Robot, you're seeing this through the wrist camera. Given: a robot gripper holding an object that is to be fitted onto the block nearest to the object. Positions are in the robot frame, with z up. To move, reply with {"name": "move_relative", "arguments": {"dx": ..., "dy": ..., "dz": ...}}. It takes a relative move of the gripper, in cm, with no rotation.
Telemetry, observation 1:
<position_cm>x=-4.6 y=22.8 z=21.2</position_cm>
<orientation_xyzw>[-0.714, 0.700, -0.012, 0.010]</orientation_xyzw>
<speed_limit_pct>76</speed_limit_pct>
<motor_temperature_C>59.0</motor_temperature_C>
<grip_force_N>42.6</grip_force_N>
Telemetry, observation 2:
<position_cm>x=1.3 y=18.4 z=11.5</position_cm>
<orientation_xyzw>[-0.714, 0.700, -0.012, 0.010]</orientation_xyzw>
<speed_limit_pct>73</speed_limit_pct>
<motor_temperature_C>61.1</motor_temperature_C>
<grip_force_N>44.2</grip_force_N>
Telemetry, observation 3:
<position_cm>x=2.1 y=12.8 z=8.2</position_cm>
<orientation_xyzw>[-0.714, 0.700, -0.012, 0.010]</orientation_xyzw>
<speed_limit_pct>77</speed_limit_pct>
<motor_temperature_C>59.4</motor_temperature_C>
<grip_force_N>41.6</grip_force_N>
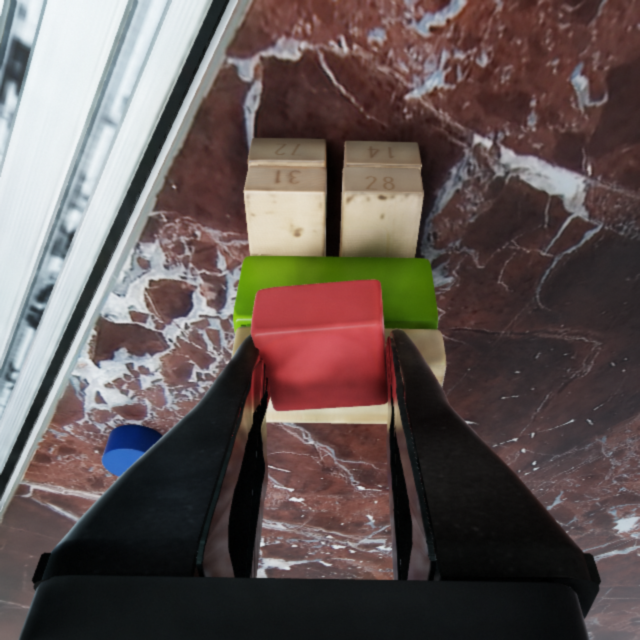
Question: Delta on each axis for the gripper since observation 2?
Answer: x=0.8 y=-5.6 z=-3.3

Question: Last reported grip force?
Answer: 41.6 N

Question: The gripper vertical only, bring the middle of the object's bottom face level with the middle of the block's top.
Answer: {"name": "move_relative", "arguments": {"dx": 0.0, "dy": 0.0, "dz": -0.1}}
